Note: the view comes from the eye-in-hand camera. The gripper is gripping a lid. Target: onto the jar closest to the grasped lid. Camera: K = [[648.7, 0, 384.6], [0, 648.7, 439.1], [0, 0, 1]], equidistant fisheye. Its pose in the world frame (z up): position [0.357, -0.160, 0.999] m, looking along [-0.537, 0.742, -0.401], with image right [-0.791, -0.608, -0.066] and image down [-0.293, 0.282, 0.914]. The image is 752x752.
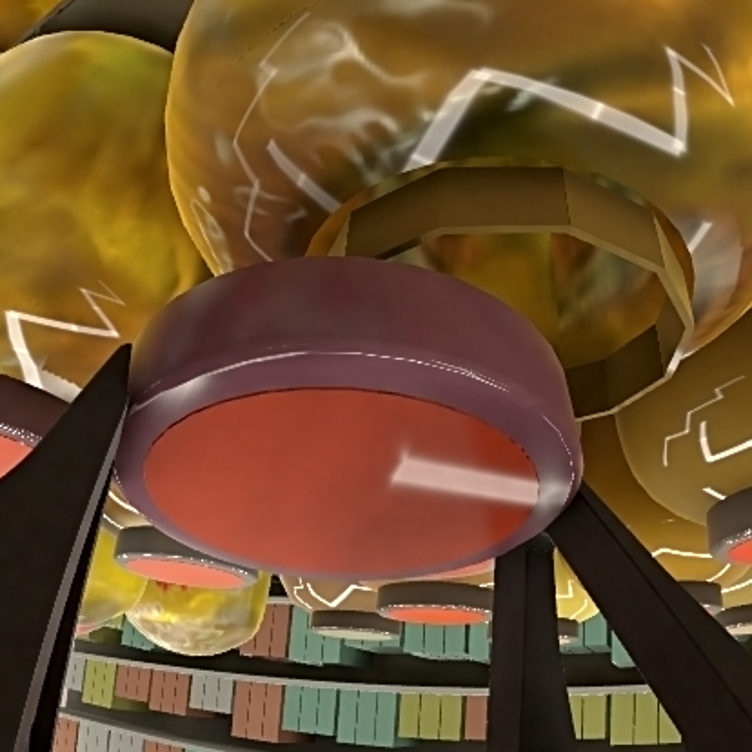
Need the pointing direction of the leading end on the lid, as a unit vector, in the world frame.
[-0.04, 0.15, -0.99]

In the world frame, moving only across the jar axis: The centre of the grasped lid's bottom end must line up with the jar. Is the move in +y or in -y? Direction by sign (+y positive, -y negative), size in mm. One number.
-20

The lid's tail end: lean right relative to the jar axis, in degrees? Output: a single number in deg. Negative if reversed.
4

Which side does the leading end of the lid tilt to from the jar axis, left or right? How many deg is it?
left, 4°

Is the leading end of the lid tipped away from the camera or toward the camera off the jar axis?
away

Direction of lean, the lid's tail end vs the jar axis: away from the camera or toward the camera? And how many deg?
toward, 8°

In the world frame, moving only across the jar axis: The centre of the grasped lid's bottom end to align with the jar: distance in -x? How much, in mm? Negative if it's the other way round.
16

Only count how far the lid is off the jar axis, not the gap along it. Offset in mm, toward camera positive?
-5 mm

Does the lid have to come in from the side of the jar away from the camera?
Yes

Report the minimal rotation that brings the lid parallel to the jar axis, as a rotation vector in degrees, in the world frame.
[-9, -2, 0]

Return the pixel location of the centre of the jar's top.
[503, 352]

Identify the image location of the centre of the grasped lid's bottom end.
[344, 423]

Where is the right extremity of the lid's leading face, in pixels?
[564, 421]

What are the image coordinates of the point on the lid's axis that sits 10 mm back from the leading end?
[342, 477]

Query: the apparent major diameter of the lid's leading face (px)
444 px

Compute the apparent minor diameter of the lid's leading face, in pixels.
260 px

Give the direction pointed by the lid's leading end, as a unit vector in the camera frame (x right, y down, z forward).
[0.00, -0.85, 0.53]

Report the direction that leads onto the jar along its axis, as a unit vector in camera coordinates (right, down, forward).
[0.07, -0.91, 0.40]

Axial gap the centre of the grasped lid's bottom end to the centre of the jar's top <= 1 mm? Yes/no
no

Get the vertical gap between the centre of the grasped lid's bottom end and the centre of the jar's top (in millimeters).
12 mm

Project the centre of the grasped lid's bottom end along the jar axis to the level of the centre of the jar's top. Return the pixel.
[350, 361]
